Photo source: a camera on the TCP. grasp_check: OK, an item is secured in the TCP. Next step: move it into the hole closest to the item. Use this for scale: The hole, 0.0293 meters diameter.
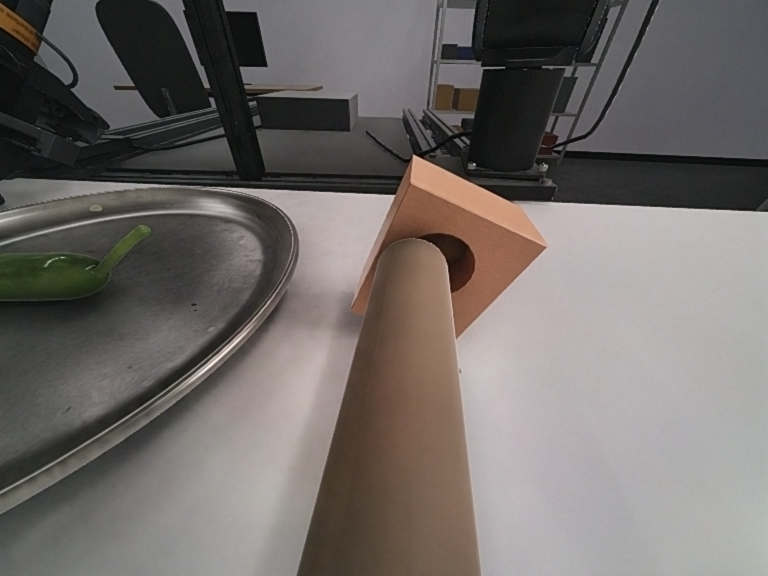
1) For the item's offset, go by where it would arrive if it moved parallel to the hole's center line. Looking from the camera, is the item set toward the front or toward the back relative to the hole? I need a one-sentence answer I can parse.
It is set toward the front.

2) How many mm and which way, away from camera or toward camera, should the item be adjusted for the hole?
1 mm away from the camera.

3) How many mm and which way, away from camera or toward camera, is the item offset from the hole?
1 mm toward the camera.

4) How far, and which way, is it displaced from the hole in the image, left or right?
9 mm left
